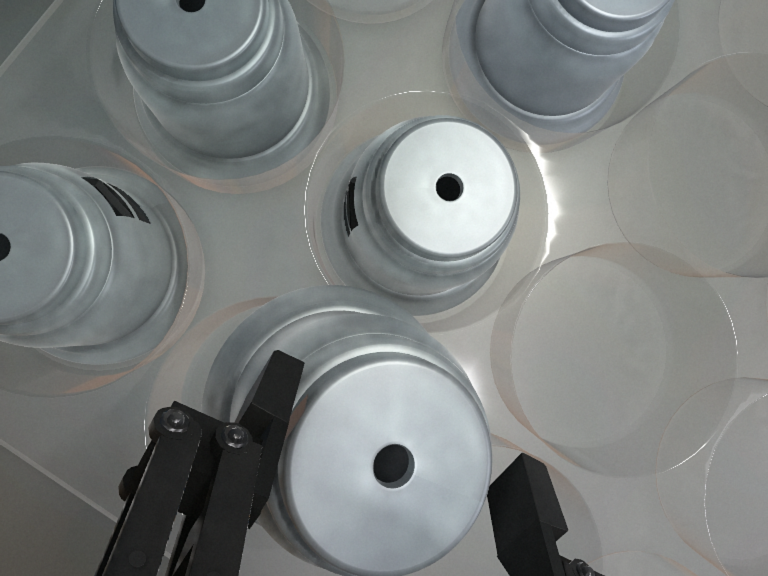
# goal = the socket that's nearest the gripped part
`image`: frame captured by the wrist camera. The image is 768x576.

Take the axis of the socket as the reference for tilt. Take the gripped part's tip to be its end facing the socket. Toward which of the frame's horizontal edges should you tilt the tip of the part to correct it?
Toward the top edge

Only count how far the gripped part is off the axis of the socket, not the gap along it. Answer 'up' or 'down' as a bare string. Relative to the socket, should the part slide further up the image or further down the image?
down

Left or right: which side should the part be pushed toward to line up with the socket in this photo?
left

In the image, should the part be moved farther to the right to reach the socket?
No

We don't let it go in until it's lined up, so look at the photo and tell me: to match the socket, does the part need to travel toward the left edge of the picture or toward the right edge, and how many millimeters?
Toward the left edge, 22.3 mm

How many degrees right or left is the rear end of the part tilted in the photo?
10° right.

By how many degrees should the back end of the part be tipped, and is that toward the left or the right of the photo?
10°, toward the left.

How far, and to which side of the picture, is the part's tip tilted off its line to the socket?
10° to the left
